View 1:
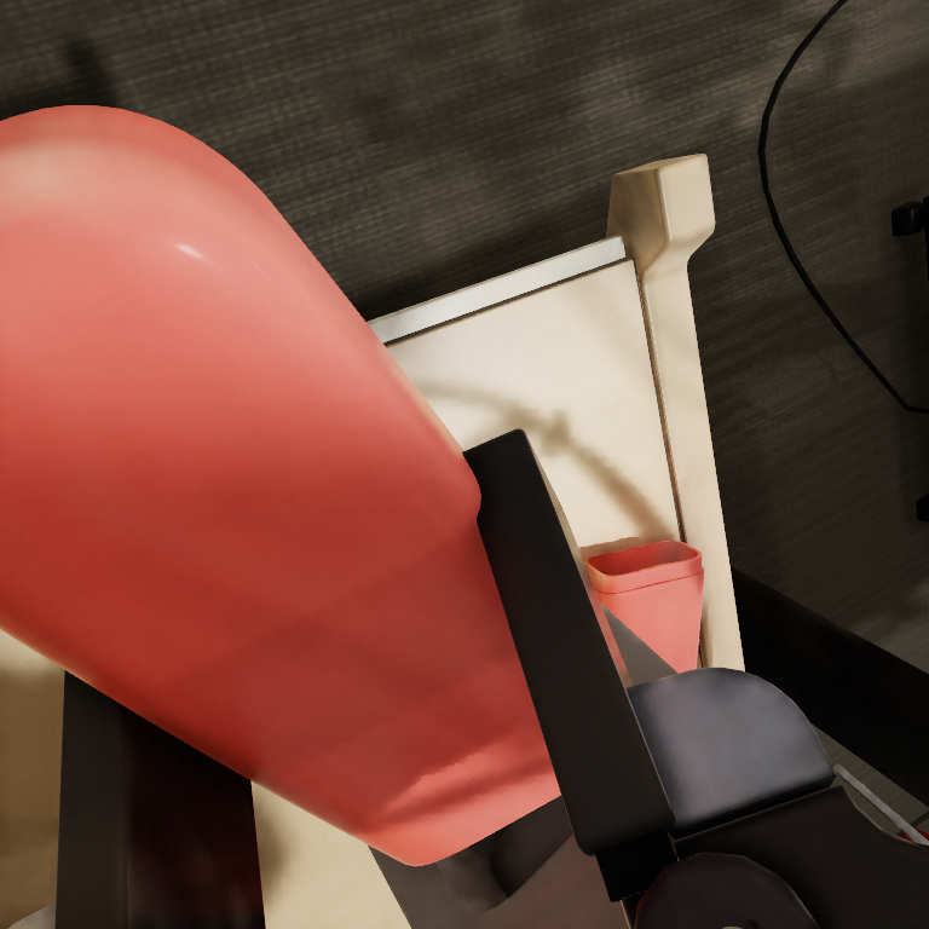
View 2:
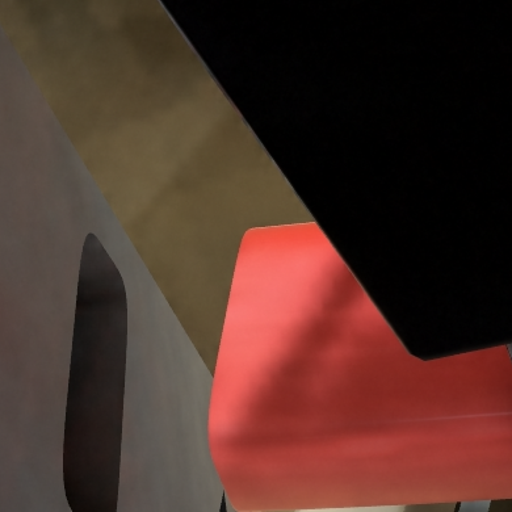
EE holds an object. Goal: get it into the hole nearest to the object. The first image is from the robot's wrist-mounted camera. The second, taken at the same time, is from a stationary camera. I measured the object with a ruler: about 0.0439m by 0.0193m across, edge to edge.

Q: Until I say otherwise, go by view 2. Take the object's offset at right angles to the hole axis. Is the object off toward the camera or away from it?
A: toward
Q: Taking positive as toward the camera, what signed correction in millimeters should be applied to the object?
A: -4.7 mm
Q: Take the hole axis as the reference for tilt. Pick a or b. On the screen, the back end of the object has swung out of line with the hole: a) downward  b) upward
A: a
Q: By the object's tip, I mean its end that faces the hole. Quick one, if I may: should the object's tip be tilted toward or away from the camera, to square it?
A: Toward
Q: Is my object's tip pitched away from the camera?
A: Yes.
